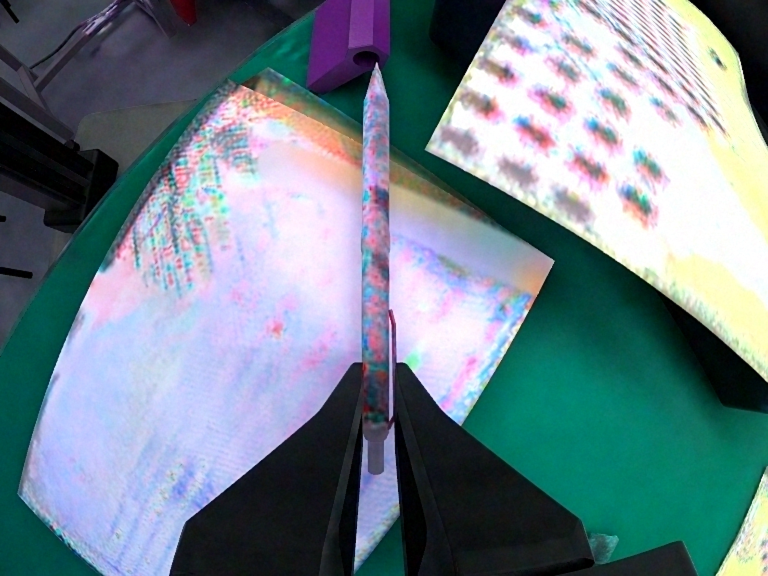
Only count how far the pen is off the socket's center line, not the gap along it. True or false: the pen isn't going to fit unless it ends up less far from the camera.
False
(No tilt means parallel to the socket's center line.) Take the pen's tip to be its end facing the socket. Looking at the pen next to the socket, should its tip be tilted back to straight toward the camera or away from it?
Its tip should be tilted back away from the camera.
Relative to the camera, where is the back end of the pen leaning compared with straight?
Away from the camera
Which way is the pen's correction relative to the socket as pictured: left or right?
Left
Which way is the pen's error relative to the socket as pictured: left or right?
Right
